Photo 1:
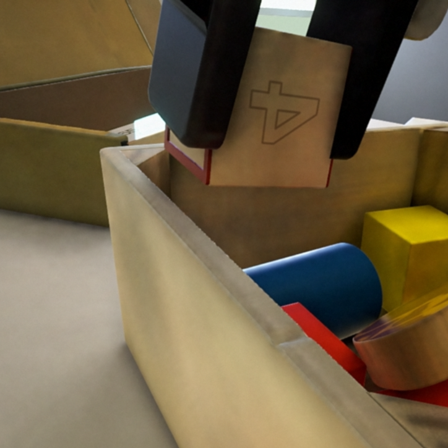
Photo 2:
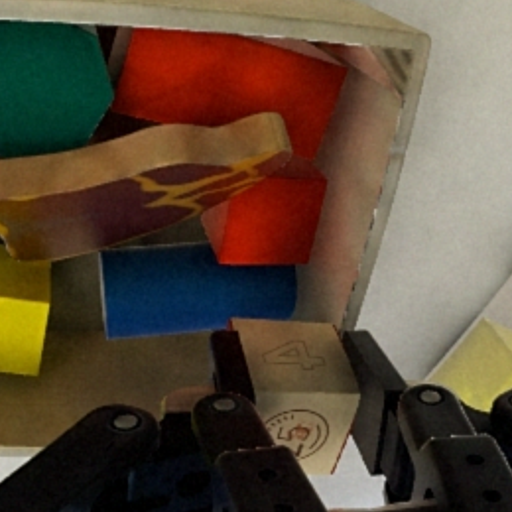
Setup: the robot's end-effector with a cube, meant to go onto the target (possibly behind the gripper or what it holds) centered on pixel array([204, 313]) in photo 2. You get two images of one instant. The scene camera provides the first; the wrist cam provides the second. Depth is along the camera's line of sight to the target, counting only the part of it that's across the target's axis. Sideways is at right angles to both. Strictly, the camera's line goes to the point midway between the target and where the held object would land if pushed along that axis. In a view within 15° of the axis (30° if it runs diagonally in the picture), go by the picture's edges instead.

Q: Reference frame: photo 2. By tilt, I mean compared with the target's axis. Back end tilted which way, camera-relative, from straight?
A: Toward the camera.
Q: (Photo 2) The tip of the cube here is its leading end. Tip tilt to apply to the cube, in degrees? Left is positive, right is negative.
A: +6°
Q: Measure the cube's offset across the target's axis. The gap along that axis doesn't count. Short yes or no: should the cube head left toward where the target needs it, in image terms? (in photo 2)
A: Yes
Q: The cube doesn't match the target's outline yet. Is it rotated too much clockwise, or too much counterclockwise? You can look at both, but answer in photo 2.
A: It's rotated too much clockwise.
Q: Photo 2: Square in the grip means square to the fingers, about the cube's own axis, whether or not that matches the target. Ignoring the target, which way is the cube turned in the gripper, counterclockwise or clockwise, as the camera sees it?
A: It's turned clockwise in the gripper.
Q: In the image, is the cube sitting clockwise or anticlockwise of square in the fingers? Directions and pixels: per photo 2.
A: clockwise
